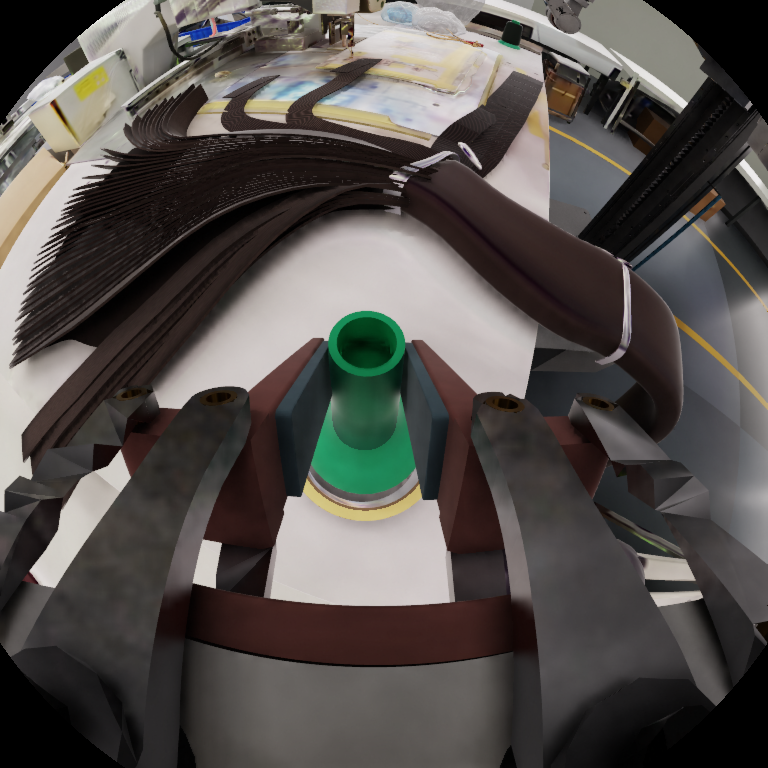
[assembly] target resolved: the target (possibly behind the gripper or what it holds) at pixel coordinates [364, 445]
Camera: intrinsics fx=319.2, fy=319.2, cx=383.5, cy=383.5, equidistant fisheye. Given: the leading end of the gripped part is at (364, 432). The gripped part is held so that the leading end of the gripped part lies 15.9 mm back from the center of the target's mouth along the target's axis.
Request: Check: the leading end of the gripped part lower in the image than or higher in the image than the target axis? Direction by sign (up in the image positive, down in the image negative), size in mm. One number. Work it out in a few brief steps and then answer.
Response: Lower end at (364, 432), target at (364, 445)
Gap along the axis ≈ 15.9 mm
Pushed straight in, it lands at (364, 434)
Its miss has a component of 10.6 px up in the image
Scale that way ≈ 1.63 px/mm
Offset = 10.6 / 1.63 = 6.5 mm
Answer: 6.5

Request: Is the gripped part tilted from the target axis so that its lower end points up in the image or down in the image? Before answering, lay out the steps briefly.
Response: Lower end at (364, 432)
50 mm back along its center line: (365, 400)
If it were straight, that would be at (365, 421)
The difference has a component of 21.7 px up in the image
At about 2.41 px/mm, that's 21.7 / 2.41 = 9.0 mm
Its upper end leans asin(9.0 / 50) = 10° that way, so its lower end points down in the image
Answer: down
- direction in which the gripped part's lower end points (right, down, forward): [-0.07, 0.41, 0.91]
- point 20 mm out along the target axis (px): (364, 443)
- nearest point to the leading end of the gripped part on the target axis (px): (364, 443)
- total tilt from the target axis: 10 deg
